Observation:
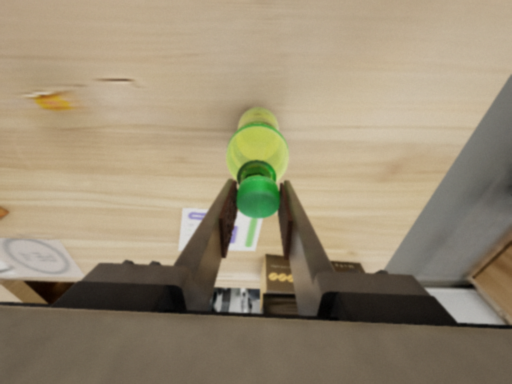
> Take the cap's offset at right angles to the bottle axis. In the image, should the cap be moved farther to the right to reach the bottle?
No
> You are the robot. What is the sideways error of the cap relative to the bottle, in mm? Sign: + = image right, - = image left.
+1.6 mm
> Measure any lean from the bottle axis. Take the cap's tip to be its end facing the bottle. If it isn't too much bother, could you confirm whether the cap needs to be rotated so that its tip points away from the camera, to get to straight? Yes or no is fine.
Yes
